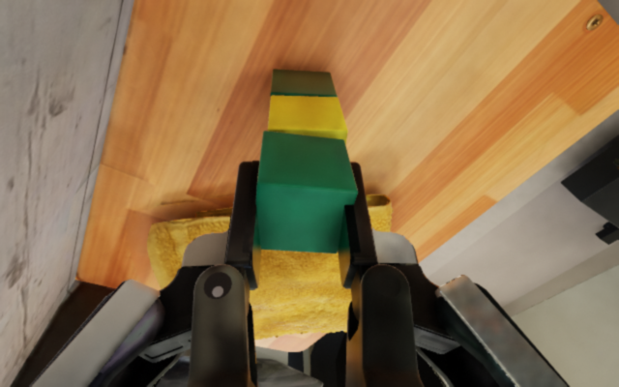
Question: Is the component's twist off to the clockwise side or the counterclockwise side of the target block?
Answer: clockwise
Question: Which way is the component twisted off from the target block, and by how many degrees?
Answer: Clockwise, 6°
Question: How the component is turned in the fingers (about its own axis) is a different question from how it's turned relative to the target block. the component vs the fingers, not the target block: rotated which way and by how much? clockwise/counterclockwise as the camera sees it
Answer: clockwise, 7°
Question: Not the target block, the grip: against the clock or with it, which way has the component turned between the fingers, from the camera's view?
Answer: with
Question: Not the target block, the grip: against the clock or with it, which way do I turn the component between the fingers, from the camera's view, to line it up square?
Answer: against
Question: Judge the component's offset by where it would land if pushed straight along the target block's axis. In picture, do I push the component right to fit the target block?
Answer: Yes
